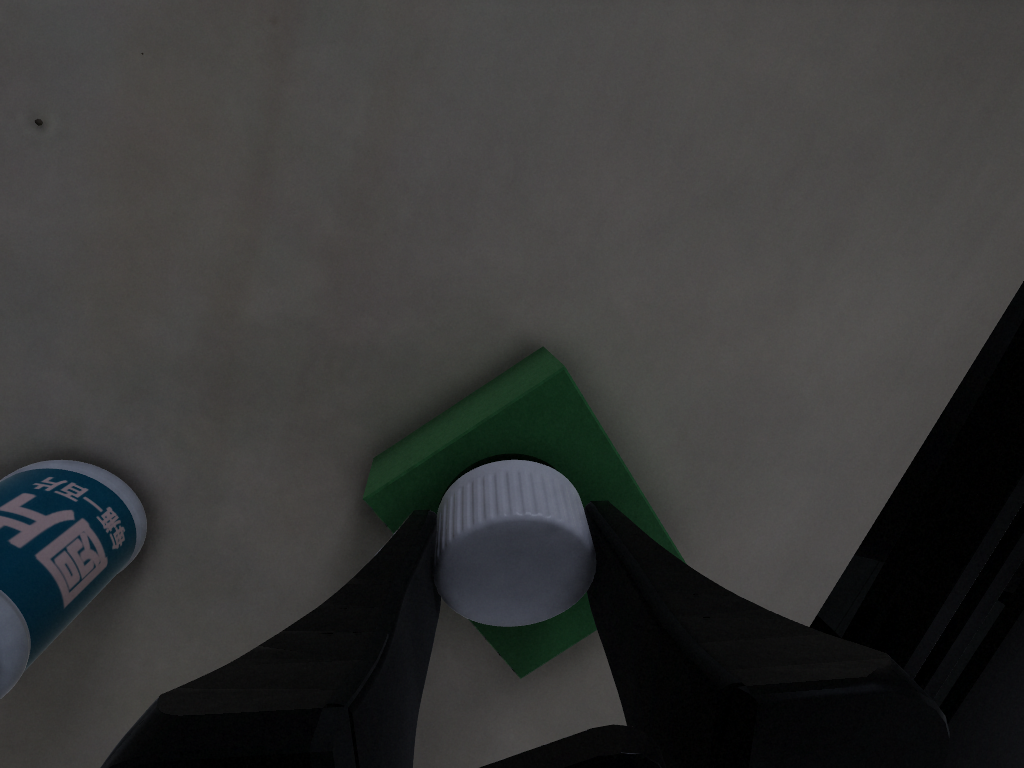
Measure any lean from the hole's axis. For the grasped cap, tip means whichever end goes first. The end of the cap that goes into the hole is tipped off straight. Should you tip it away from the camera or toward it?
away
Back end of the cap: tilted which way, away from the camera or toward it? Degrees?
Away from the camera, 11°
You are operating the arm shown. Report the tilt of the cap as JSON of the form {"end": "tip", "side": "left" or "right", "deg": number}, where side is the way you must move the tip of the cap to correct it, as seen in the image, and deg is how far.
{"end": "tip", "side": "left", "deg": 7}
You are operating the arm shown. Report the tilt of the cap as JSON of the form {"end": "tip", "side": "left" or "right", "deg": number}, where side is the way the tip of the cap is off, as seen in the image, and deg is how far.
{"end": "tip", "side": "right", "deg": 7}
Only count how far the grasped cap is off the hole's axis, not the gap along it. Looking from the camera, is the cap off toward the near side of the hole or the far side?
Near side
